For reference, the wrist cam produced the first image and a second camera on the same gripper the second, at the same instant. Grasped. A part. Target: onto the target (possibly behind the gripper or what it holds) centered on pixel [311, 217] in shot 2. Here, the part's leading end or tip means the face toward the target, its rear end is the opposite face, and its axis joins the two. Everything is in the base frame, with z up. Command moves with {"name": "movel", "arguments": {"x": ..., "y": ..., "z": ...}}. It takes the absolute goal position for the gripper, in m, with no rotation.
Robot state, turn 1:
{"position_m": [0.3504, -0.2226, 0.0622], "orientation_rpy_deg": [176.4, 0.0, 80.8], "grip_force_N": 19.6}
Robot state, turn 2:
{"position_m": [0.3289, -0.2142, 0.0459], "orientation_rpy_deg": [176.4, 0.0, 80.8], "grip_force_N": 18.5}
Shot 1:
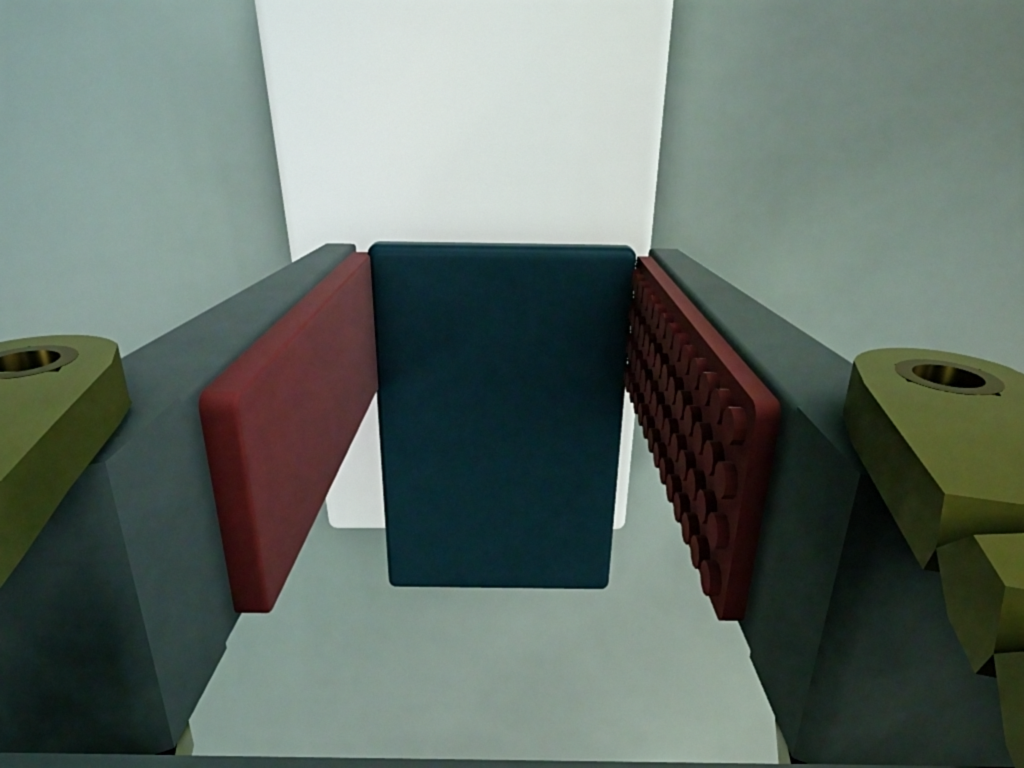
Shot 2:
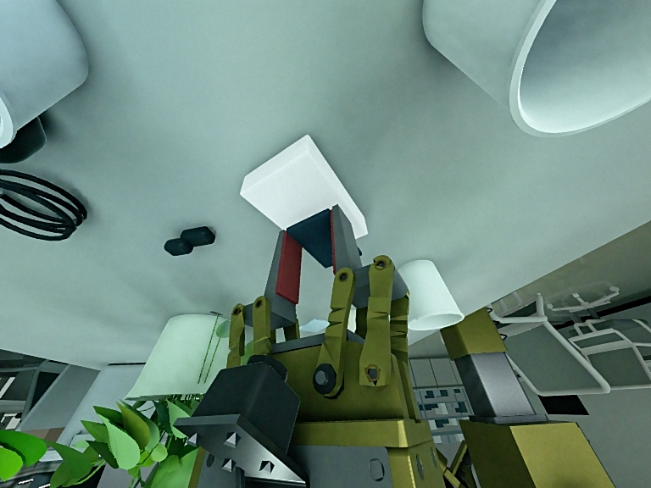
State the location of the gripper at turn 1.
[0.3504, -0.2226, 0.0622]
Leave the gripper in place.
{"name": "movel", "arguments": {"x": 0.3289, "y": -0.2142, "z": 0.0459}}
